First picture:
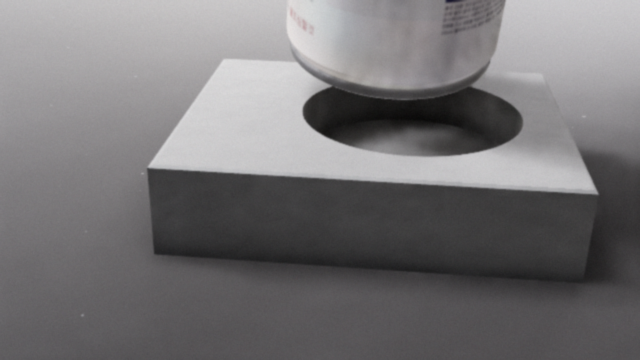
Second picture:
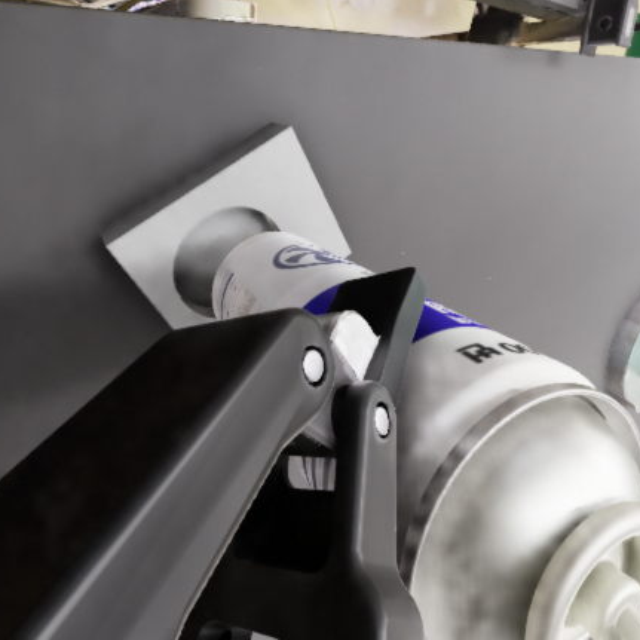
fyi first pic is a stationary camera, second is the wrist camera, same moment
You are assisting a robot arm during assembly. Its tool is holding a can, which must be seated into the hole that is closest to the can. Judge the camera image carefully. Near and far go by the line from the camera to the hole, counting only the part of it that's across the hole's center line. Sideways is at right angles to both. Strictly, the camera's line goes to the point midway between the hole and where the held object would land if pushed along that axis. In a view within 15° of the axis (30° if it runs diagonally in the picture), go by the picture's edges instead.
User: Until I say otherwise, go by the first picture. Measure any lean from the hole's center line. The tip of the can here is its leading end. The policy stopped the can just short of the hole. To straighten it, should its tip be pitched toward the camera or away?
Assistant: Its tip should be pitched toward the camera.

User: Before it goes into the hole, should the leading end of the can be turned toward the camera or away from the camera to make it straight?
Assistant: toward

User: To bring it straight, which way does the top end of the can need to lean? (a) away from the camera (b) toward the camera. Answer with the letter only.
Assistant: a

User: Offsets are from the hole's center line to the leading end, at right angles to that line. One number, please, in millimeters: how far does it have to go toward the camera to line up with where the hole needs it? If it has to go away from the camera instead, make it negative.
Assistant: +16 mm

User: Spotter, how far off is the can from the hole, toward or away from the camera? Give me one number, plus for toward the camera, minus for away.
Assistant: -16 mm

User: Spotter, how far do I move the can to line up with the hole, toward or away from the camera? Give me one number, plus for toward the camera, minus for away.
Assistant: +16 mm

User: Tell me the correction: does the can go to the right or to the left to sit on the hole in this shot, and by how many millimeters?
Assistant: To the right, 7 millimeters

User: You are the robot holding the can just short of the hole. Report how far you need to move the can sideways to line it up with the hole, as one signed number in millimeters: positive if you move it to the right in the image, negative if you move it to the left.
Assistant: +7 mm

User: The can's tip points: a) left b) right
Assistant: a
